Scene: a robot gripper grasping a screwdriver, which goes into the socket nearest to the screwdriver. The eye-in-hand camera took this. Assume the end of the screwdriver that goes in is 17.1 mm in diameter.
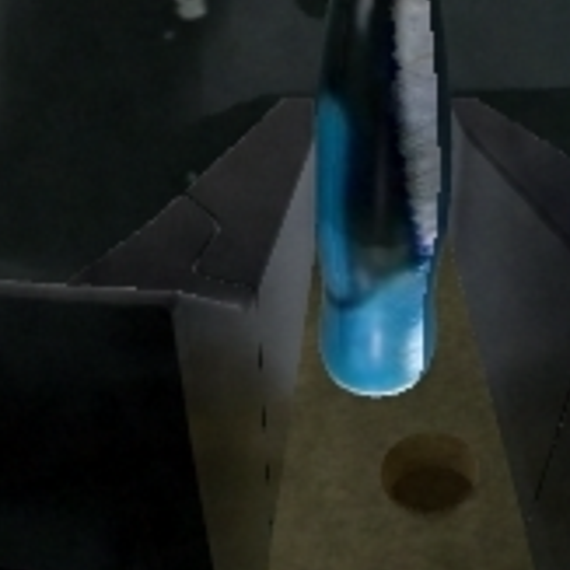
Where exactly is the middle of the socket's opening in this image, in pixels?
x=429, y=471
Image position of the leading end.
x=375, y=372
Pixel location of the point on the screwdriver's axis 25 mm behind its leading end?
x=380, y=231
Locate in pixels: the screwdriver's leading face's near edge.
x=379, y=402
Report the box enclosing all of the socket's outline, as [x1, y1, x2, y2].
[379, 431, 479, 513]
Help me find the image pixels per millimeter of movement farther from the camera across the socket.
4.6
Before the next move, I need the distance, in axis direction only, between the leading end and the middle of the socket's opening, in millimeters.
31
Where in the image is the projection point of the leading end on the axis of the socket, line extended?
x=421, y=369
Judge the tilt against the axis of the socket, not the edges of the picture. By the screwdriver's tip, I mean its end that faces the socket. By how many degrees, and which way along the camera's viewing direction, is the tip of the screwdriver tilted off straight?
12° toward the camera
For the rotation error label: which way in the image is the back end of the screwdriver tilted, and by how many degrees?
Right, 8°
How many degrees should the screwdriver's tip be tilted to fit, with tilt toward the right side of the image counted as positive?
8°
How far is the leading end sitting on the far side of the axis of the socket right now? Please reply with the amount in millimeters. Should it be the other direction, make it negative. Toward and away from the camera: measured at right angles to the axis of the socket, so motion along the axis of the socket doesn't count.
0
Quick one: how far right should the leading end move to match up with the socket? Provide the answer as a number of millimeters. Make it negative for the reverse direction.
7
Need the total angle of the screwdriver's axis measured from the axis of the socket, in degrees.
14
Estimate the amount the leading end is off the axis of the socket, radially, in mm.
7
